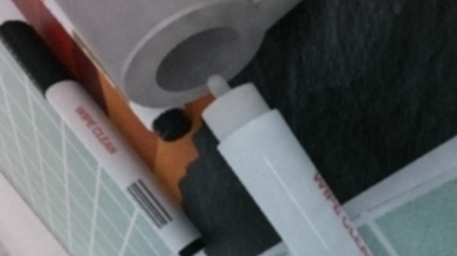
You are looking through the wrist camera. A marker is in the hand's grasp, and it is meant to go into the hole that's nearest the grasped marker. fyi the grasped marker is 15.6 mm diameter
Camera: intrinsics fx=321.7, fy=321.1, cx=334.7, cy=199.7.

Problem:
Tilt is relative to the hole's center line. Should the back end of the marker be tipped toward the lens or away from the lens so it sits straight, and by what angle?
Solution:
Toward the lens, 6.8°
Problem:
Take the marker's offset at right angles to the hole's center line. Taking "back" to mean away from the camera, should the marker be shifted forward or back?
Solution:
forward
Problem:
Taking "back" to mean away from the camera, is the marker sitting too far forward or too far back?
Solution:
too far back
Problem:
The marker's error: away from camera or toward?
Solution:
Away from the camera.
